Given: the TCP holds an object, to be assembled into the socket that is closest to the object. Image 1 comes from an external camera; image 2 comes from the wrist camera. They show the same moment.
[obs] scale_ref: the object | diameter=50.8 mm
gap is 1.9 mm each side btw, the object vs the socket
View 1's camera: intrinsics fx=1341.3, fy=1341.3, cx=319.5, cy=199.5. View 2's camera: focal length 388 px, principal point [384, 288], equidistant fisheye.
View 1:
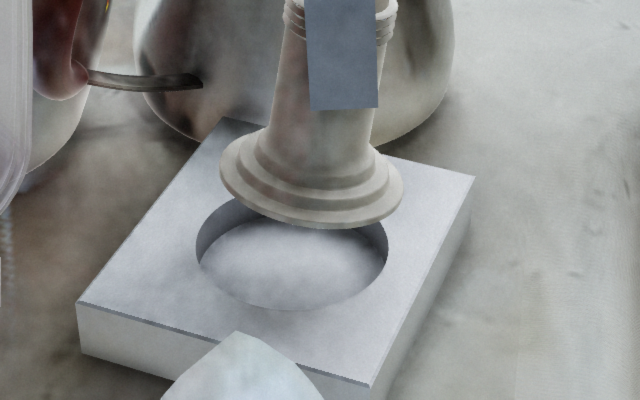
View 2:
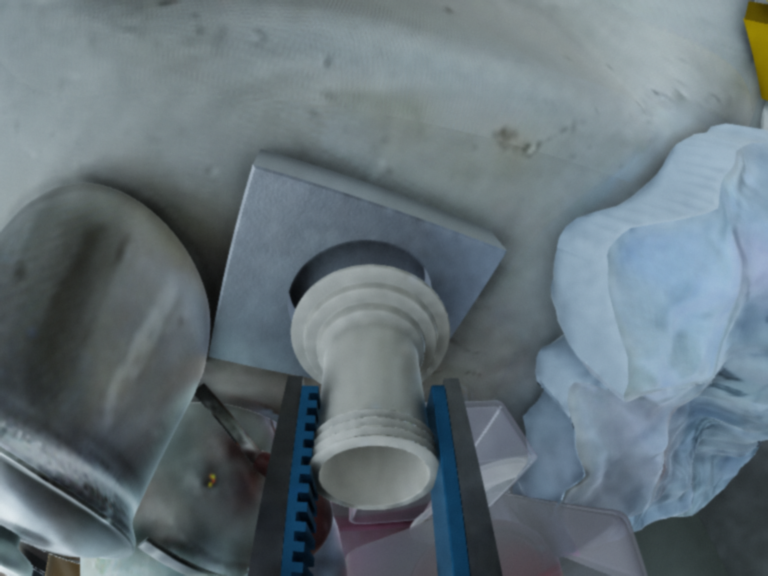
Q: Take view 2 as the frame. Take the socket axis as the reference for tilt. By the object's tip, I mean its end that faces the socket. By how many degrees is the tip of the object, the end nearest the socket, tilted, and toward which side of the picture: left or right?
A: 6° to the right
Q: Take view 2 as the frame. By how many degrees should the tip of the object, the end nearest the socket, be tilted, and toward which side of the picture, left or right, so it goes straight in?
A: 6° to the left
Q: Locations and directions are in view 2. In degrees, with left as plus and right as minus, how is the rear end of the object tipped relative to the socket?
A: +6°
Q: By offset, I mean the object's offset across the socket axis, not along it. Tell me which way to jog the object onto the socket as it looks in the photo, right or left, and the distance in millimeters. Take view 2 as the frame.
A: Left, 1.1 millimeters
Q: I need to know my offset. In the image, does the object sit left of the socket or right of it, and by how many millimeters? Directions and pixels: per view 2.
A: Right of it, 1.1 mm
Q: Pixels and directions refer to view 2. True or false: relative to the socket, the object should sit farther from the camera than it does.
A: True
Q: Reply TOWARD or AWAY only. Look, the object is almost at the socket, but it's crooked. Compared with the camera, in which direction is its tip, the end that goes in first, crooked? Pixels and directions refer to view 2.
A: AWAY
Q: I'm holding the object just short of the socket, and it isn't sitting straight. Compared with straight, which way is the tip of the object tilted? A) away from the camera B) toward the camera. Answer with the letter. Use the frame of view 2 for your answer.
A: A
